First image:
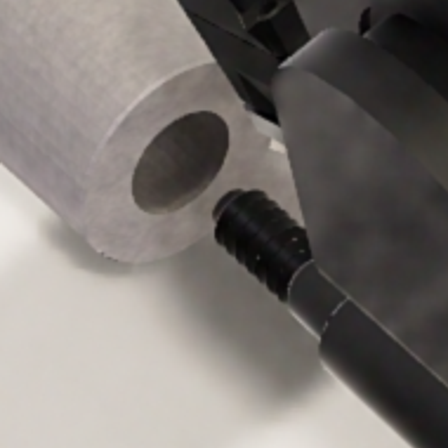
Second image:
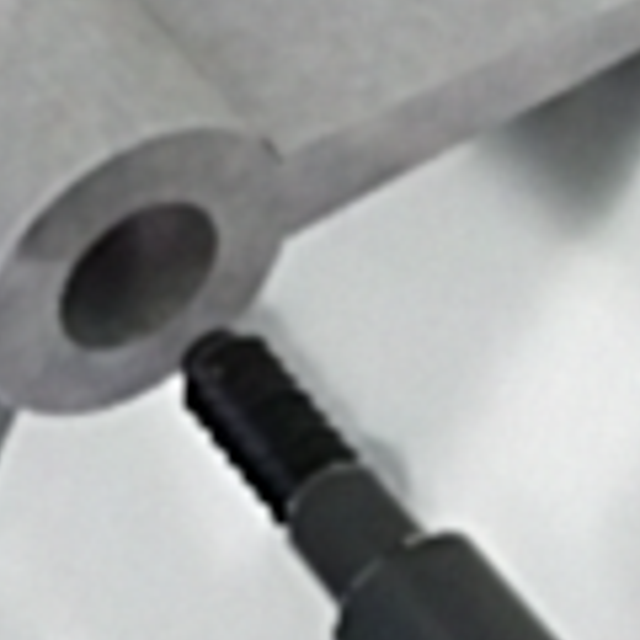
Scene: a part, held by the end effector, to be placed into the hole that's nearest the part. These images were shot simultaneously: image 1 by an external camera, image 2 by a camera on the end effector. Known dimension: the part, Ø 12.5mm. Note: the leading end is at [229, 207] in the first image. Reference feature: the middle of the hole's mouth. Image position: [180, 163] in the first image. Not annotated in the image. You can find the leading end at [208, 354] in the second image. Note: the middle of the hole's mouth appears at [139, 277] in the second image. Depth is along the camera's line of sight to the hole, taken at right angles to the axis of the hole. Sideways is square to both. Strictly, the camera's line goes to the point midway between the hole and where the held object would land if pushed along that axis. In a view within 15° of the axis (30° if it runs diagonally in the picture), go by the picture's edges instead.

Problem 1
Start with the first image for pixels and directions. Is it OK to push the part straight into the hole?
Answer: Yes. It's lined up and straight, so slide it straight in.
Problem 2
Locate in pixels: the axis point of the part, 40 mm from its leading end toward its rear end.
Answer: [440, 399]
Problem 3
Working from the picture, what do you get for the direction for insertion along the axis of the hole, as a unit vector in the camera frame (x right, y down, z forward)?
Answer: [-0.58, -0.55, 0.60]
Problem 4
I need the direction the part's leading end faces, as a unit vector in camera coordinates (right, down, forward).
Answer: [-0.57, -0.56, 0.61]
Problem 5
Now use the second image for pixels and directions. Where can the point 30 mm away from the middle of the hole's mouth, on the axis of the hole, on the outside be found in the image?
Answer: [361, 546]
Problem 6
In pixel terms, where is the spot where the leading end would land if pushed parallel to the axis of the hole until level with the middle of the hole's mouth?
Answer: [145, 276]
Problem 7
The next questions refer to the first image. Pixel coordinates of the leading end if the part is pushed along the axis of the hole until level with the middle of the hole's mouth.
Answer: [182, 165]
